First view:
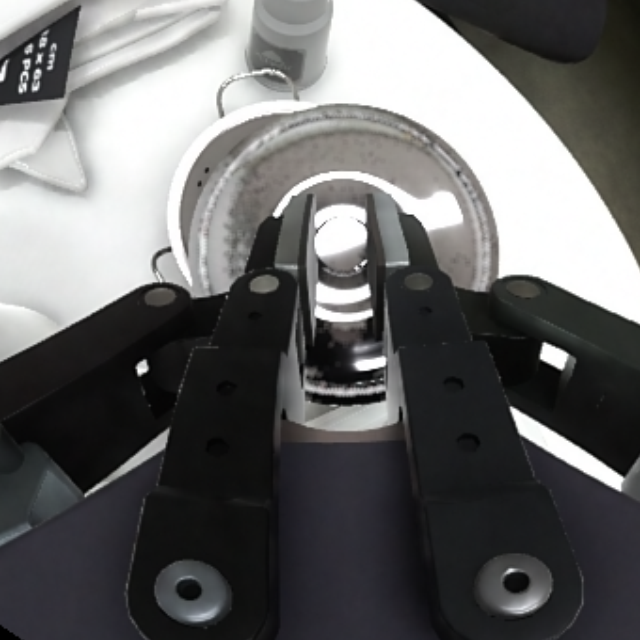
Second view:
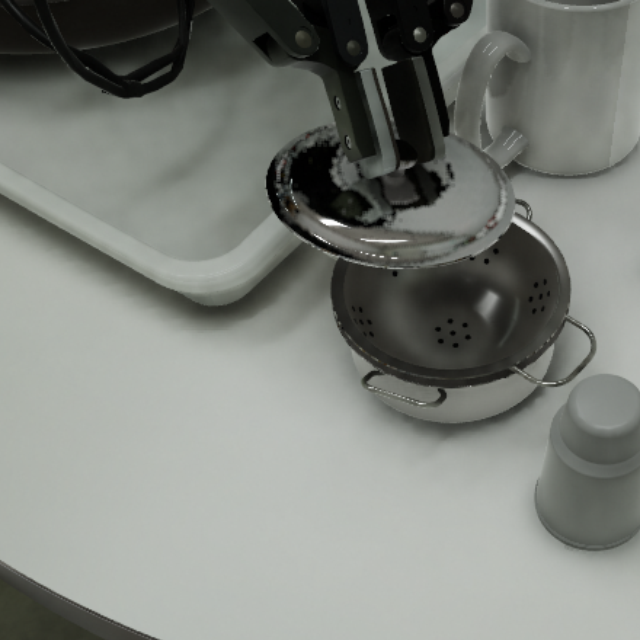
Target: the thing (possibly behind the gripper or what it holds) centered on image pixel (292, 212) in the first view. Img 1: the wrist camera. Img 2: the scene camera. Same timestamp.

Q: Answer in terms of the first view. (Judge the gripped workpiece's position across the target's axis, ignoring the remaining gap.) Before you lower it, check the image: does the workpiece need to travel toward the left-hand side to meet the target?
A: Yes
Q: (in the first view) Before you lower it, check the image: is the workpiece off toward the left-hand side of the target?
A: No
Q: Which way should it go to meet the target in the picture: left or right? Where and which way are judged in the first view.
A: Left
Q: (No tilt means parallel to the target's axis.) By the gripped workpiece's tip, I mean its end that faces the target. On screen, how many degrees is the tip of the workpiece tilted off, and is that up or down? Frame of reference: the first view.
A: 4°, up
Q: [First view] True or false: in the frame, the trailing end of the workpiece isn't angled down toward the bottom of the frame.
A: False
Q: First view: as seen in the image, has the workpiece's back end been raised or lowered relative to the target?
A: it's been lowered.
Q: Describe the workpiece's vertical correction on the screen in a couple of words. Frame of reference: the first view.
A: Move it up
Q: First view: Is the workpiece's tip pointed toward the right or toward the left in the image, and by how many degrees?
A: Toward the right, 10°
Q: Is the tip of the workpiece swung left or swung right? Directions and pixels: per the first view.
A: It's swung right.
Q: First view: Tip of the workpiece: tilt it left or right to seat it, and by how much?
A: Left by 10°
